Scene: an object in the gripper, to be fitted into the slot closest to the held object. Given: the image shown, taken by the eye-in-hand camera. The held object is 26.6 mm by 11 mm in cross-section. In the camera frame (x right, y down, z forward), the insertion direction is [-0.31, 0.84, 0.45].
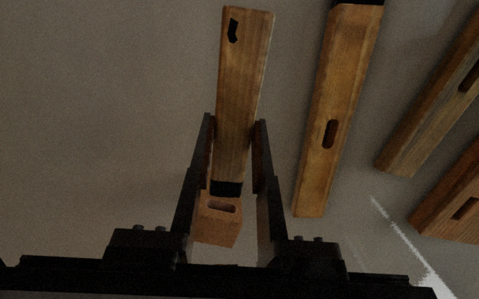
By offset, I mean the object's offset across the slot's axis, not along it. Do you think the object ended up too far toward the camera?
Yes

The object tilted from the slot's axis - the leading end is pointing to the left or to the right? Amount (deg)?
Right, 9°

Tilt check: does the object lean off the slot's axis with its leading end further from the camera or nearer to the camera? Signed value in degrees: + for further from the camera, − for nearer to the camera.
10

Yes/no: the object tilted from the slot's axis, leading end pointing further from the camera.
Yes

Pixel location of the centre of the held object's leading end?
[225, 193]

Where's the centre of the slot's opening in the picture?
[221, 206]

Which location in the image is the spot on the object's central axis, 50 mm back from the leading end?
[231, 145]

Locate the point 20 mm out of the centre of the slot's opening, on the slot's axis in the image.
[227, 189]

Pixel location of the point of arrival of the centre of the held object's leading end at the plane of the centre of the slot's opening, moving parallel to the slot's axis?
[218, 210]
